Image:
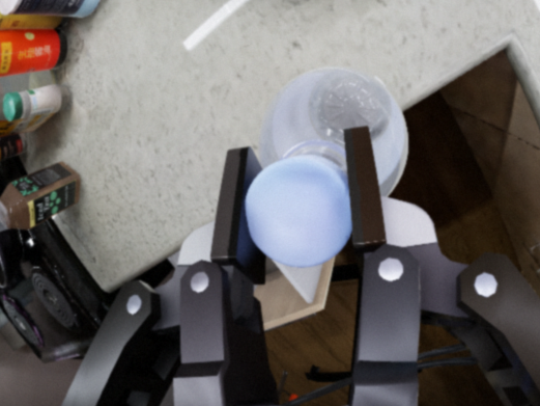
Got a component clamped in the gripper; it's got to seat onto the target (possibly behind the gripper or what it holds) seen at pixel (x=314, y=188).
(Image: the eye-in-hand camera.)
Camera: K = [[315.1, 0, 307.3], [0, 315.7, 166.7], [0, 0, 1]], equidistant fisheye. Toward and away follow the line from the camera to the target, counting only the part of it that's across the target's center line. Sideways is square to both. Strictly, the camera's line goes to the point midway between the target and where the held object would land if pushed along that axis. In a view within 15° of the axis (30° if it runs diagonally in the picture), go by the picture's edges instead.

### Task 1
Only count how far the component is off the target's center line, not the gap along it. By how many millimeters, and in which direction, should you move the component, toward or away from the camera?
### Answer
2.9 mm toward the camera
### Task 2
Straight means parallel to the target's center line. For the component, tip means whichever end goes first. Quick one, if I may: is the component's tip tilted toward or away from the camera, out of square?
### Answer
Away
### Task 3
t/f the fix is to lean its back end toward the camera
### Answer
false
